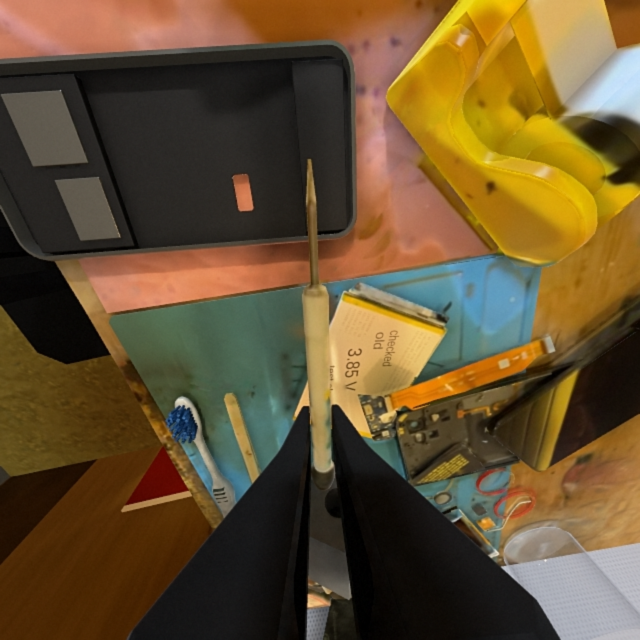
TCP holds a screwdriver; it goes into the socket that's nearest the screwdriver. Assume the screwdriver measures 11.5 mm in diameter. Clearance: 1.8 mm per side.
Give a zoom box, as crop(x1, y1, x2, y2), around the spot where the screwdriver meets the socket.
crop(220, 380, 440, 600)
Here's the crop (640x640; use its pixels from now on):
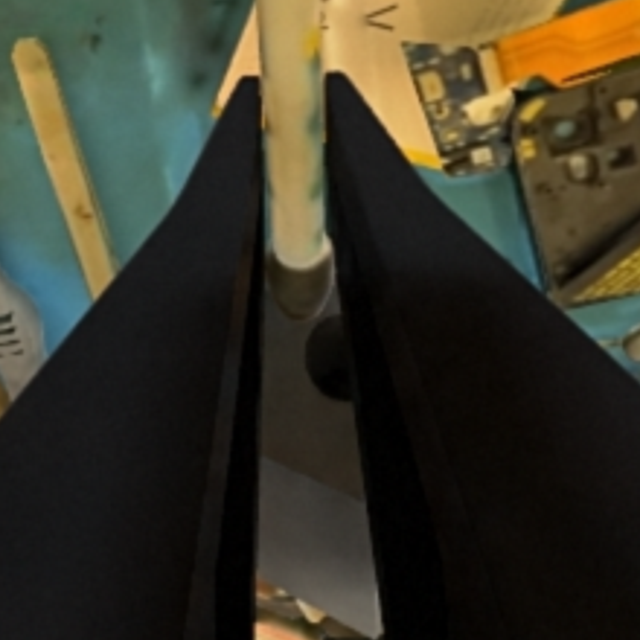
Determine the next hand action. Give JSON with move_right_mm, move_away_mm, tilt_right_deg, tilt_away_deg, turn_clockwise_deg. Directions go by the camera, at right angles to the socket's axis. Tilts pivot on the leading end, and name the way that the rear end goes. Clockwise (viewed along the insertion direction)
{"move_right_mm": 7.3, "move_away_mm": 6.5, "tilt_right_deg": 0, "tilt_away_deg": 4, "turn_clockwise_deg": 0}
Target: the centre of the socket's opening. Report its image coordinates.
(343,355)
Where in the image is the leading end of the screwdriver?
(300,293)
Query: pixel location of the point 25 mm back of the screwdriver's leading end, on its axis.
(296,195)
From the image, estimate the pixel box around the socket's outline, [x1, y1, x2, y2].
[303, 313, 382, 401]
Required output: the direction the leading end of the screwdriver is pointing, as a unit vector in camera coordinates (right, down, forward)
[0.03, 0.90, 0.43]
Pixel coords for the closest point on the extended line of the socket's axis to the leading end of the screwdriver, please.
(341,255)
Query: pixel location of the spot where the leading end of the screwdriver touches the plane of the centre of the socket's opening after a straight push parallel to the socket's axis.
(306,395)
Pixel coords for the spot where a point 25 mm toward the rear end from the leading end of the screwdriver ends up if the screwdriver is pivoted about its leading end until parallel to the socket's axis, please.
(294,185)
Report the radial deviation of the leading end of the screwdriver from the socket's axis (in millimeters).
10
